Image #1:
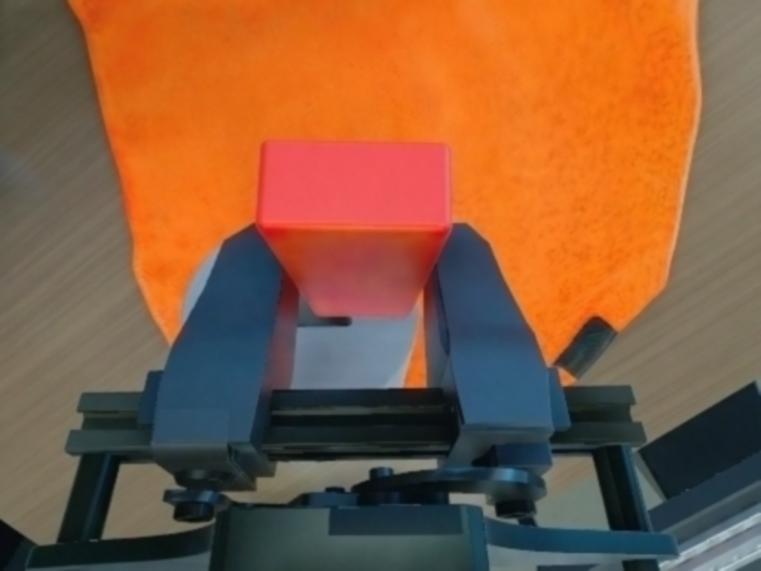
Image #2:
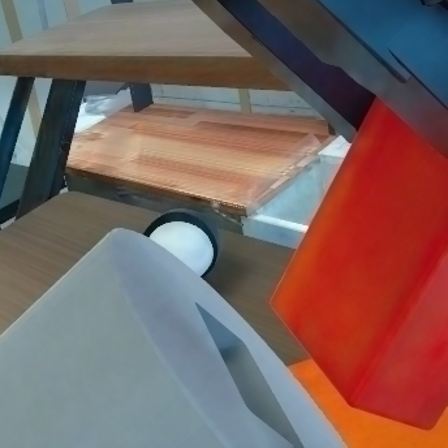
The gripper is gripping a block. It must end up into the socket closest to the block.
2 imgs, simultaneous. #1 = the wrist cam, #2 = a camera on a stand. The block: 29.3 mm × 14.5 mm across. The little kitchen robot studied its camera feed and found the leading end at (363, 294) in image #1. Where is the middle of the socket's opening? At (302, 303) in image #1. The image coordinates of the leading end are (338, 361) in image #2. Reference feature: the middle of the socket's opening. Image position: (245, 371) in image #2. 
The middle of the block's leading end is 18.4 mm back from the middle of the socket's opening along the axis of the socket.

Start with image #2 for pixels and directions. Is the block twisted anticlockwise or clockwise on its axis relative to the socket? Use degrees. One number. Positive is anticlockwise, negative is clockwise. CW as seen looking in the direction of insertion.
-3
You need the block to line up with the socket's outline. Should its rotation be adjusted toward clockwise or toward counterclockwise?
It should be adjusted toward counterclockwise.
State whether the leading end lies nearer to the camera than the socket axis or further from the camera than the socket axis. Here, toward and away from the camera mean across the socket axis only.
Nearer
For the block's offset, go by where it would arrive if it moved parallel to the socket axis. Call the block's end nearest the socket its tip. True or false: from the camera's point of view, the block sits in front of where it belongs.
True
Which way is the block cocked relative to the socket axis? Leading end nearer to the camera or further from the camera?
Further
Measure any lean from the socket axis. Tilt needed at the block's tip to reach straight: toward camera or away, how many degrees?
Toward, 13°
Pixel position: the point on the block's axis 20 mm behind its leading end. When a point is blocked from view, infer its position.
(395, 261)
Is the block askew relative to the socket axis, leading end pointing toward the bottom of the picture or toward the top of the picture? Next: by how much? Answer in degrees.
18° down
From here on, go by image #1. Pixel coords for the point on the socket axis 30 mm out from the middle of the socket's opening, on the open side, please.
(297, 249)
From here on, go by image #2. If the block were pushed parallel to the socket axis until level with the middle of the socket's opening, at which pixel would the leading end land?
(257, 424)
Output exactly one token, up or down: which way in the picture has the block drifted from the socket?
down
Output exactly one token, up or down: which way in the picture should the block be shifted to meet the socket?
up
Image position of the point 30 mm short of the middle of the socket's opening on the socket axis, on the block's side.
(357, 280)
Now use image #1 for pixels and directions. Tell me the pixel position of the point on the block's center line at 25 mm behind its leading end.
(362, 276)
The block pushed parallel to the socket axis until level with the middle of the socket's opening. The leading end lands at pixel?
(361, 324)
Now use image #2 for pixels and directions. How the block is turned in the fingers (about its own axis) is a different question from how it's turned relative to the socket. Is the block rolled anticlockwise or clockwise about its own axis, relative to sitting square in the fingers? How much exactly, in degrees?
1° clockwise
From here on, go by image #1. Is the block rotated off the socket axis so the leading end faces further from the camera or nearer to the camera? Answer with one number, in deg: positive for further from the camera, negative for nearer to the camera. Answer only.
22
